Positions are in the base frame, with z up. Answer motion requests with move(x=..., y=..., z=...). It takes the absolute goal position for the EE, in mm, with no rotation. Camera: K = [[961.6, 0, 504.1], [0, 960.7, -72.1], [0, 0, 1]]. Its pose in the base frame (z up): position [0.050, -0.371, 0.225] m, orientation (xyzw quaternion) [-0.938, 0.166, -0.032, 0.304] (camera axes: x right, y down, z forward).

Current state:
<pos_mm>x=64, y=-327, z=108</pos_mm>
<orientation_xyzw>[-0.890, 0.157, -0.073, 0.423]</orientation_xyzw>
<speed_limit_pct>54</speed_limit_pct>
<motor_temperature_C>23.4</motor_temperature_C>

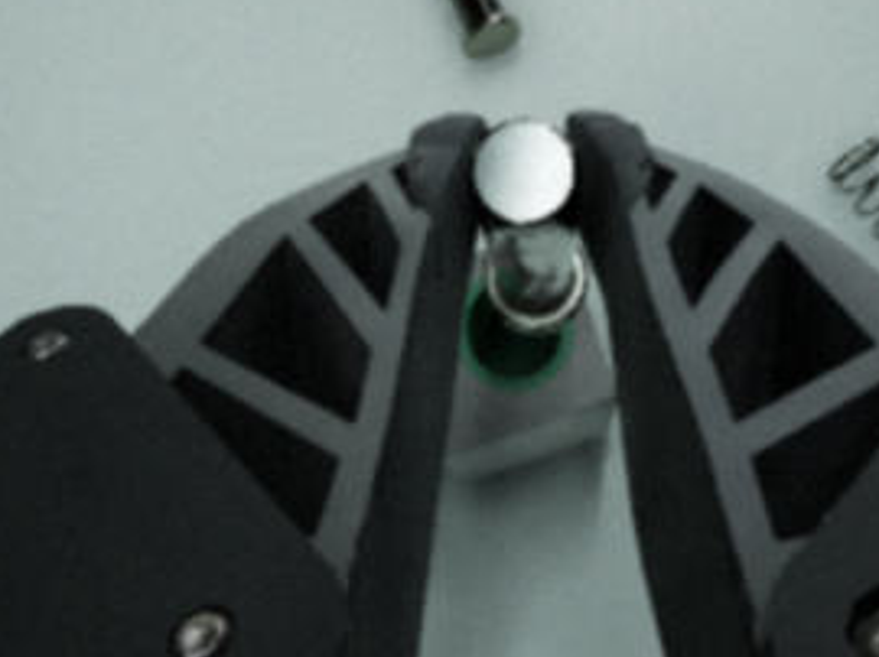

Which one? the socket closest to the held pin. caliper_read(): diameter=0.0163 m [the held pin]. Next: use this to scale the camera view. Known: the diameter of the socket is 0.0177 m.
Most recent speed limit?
54%

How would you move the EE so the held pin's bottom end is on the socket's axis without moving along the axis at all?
move(x=60, y=-325, z=108)
